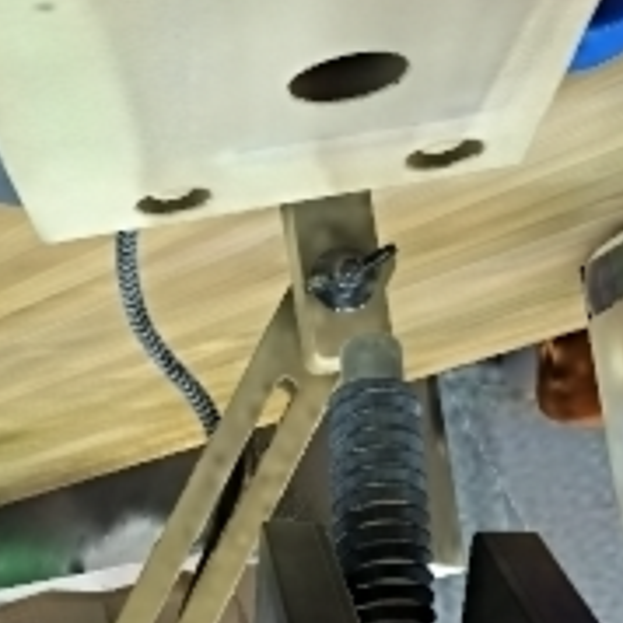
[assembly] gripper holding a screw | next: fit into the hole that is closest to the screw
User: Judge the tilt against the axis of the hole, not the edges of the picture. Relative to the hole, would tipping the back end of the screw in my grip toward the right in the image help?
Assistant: Yes
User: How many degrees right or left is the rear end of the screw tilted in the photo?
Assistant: 4.7° left.
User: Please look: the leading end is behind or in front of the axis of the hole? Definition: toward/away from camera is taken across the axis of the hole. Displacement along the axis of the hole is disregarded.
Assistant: behind
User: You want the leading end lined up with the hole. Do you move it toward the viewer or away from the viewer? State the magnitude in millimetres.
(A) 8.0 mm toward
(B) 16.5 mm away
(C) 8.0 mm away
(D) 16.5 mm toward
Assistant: A
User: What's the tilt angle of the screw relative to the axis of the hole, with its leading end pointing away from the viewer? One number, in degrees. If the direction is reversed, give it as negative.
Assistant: 20.8
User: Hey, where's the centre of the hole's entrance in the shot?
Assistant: [348, 79]
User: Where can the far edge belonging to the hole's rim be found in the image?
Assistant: [351, 100]
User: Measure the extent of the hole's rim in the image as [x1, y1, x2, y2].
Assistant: [288, 52, 409, 104]
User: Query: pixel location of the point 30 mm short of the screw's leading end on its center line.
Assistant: [383, 573]
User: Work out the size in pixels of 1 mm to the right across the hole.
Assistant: 8.7
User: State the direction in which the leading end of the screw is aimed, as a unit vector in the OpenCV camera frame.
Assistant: [0.03, -0.91, 0.42]
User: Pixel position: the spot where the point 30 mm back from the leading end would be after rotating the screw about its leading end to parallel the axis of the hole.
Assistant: [409, 593]
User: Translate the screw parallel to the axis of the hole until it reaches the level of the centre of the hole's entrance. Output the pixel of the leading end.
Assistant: [332, 107]
